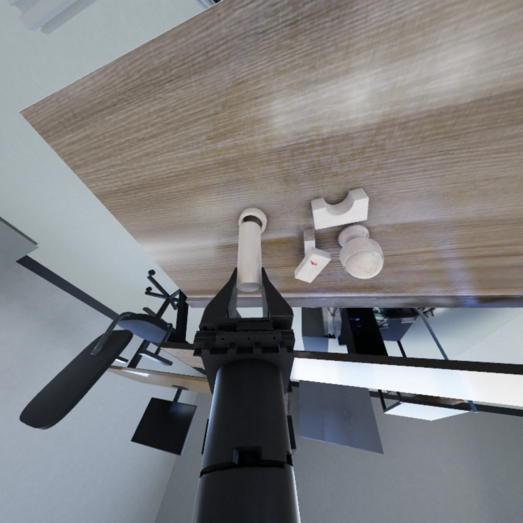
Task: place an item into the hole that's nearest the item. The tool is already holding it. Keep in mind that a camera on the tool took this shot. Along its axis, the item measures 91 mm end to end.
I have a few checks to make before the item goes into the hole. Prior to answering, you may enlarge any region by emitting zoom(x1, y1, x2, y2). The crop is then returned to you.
zoom(180, 190, 300, 310)
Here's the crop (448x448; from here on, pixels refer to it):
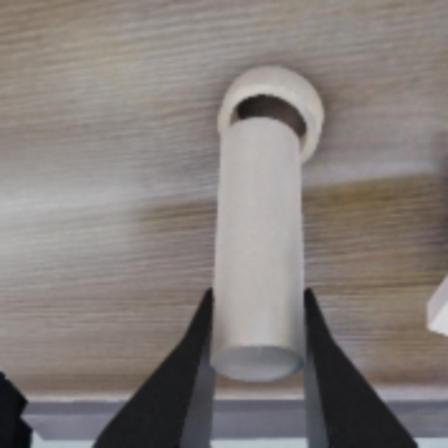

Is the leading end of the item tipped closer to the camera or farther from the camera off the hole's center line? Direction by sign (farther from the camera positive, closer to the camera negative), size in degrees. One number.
-10

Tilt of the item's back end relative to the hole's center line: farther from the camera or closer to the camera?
Farther

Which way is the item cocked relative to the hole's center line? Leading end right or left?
Left

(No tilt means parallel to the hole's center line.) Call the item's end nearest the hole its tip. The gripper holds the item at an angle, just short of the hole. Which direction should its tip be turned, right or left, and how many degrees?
Right, 14 degrees
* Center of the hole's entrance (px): x=267, y=130
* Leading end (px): x=260, y=145
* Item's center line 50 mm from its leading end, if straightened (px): x=230, y=229
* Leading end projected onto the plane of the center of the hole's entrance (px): x=266, y=126
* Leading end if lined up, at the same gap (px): x=261, y=149
